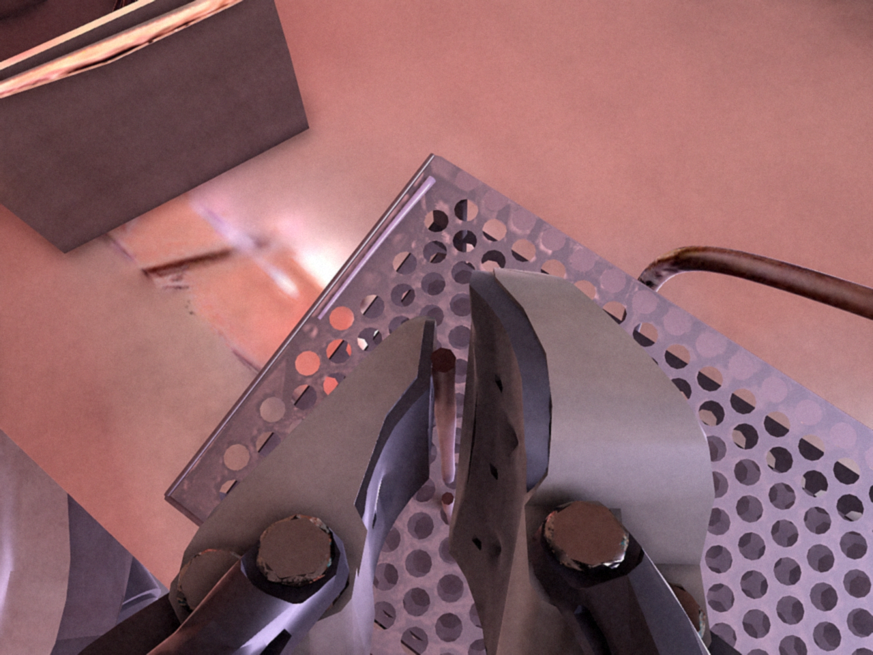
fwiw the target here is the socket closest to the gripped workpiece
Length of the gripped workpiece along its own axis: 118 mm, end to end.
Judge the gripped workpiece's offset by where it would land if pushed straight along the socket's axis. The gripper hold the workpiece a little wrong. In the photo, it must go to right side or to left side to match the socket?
Right side

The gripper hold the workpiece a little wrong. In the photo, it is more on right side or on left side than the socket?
Left side

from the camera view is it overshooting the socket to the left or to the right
to the left

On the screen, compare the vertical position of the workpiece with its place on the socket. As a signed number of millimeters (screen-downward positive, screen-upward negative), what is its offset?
+2.4 mm

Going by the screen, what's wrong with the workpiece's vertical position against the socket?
It's low

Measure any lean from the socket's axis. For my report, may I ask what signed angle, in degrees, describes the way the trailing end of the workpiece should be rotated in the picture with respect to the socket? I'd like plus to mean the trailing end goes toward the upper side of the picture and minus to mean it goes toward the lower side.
-3°
